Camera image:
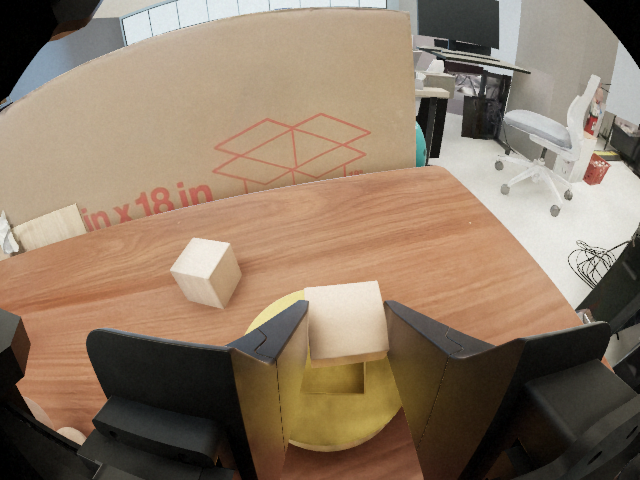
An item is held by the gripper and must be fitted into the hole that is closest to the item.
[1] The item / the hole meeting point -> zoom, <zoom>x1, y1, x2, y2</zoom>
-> <zoom>220, 230, 440, 450</zoom>
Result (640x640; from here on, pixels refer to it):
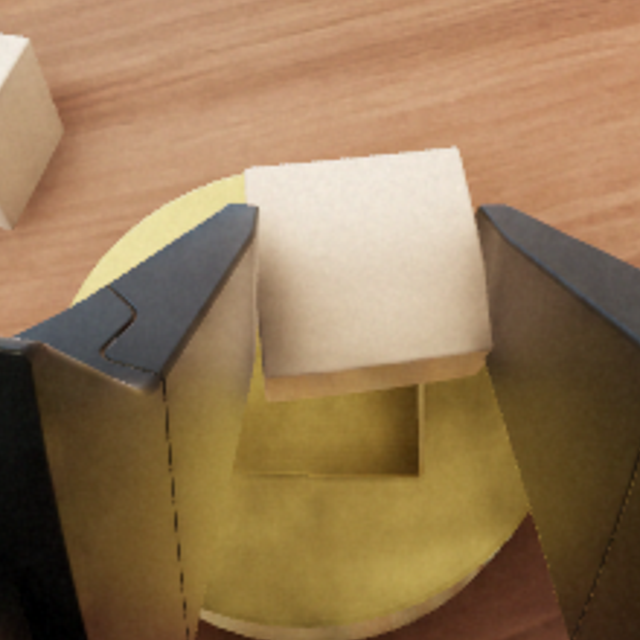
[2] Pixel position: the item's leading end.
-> (359,295)
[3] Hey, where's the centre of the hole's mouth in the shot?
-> (305,367)
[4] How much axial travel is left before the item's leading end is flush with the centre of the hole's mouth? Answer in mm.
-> 8.9 mm
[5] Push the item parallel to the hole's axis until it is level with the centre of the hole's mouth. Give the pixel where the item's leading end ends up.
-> (358,323)
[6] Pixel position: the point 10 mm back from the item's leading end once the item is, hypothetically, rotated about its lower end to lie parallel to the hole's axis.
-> (360,258)
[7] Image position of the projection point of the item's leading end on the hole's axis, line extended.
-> (302,341)
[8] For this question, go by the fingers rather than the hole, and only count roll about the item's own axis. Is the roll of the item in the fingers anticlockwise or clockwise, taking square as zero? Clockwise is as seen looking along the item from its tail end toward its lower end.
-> Anticlockwise
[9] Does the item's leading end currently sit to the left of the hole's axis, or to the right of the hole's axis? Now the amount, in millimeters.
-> 7.9 mm right
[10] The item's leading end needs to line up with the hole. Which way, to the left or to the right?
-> Left
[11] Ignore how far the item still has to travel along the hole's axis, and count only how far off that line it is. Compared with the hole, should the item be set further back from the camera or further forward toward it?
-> Further forward
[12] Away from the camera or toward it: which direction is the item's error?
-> Away from the camera.
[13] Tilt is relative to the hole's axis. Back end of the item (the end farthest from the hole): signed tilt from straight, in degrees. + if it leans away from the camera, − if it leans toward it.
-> -11°
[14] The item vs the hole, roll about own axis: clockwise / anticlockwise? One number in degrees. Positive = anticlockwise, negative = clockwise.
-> 9
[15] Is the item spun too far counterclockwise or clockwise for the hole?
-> Counterclockwise
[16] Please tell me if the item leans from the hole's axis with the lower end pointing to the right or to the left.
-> Left
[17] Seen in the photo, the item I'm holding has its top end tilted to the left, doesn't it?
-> No
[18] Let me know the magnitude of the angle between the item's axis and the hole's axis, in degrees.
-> 11
